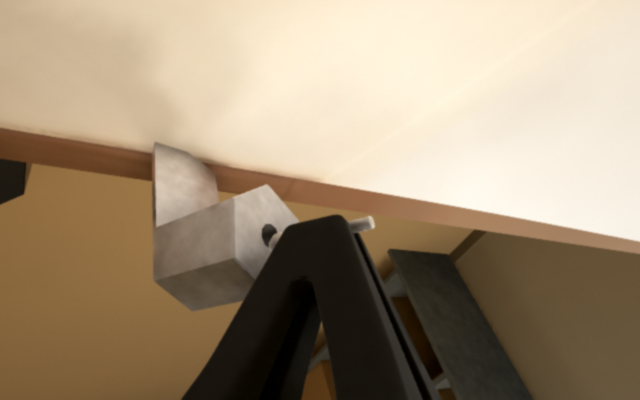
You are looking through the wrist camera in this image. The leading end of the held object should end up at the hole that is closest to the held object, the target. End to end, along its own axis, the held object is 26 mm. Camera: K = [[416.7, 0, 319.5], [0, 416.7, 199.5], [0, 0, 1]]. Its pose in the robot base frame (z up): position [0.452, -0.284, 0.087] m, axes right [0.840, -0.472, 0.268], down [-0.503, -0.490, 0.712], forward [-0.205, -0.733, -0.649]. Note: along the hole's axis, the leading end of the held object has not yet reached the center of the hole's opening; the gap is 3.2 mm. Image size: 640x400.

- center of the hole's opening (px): (270, 236)
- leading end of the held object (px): (272, 246)
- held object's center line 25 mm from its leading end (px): (368, 223)
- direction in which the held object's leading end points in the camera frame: [-0.86, 0.24, 0.44]
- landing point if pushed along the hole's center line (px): (263, 249)
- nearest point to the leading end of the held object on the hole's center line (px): (280, 233)
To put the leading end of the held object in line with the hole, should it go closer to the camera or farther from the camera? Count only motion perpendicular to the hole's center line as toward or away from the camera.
farther
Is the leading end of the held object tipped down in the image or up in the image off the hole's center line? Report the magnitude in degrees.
up, 2.2 deg
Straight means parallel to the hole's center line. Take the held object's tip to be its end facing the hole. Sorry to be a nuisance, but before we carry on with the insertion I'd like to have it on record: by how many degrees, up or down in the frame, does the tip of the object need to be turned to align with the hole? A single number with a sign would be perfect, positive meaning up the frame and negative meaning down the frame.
-2.2°
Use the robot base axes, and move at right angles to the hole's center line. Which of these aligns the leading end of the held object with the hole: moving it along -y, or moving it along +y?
-y
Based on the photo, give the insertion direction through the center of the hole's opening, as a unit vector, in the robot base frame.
[-0.93, -0.12, -0.35]
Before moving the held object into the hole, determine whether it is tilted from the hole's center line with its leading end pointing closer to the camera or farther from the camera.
closer
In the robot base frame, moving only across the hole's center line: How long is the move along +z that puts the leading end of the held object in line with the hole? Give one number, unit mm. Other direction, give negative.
-4.1
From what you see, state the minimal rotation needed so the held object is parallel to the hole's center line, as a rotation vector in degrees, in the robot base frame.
[-2, -1, 5]
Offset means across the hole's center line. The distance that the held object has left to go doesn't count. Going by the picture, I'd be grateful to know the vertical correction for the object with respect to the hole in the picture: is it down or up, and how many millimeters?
Up, 2.6 mm
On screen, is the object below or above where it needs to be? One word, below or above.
below
